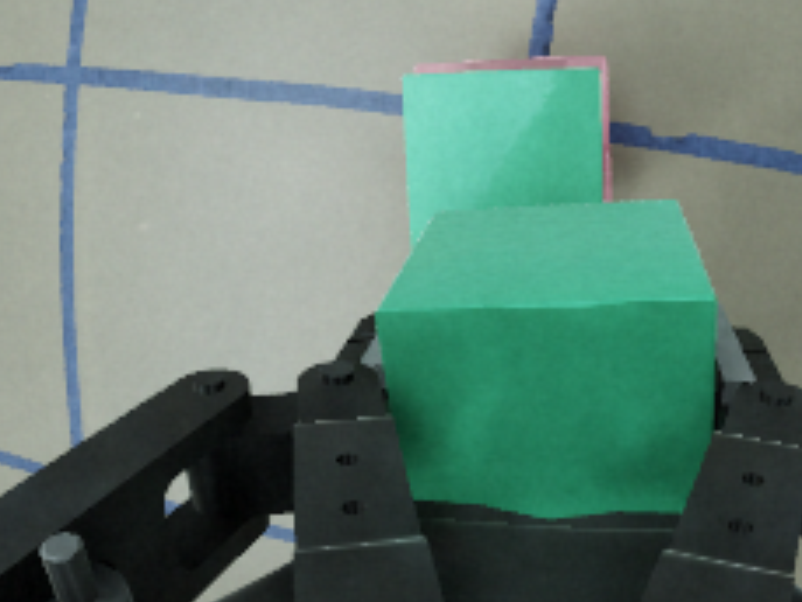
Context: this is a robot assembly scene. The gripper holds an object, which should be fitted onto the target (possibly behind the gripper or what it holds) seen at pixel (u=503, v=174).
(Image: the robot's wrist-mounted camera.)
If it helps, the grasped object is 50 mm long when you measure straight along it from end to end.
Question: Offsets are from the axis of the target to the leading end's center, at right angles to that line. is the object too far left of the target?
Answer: no
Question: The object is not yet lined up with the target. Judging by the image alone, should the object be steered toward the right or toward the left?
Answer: Toward the left
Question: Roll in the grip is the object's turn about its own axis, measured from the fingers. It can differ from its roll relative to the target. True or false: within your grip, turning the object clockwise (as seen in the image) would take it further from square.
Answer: False
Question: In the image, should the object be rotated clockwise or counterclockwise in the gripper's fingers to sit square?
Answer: clockwise
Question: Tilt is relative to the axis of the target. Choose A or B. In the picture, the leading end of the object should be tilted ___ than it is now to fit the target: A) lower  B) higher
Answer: A
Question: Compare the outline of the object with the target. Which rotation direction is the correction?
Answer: Clockwise
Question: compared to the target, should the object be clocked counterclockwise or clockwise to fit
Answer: clockwise
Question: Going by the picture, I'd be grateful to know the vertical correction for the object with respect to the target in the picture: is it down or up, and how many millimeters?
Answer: Up, 25.2 mm
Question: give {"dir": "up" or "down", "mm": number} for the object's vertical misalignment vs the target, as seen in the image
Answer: {"dir": "down", "mm": 25.2}
